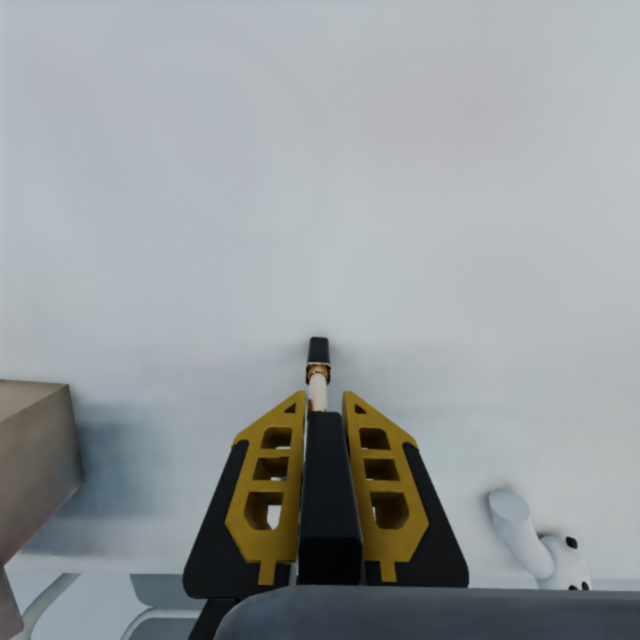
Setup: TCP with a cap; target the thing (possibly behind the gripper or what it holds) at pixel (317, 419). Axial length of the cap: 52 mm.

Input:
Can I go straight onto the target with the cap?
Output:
No. Tilt the cap's back end 8° further from the camera, pivoting on its leading end. Shift the cap 3.3 mm to the left and 3.2 mm nearer to the camera. Then push it straight on.
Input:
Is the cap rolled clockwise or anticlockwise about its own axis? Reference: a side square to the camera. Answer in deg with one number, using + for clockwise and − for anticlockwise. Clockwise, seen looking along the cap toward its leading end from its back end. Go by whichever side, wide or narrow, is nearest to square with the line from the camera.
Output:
4
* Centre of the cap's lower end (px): (324, 427)
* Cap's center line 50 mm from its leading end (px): (329, 554)
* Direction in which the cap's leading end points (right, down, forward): [-0.01, -0.15, 0.99]
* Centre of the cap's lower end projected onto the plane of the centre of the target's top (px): (324, 425)
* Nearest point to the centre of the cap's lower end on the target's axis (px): (317, 421)
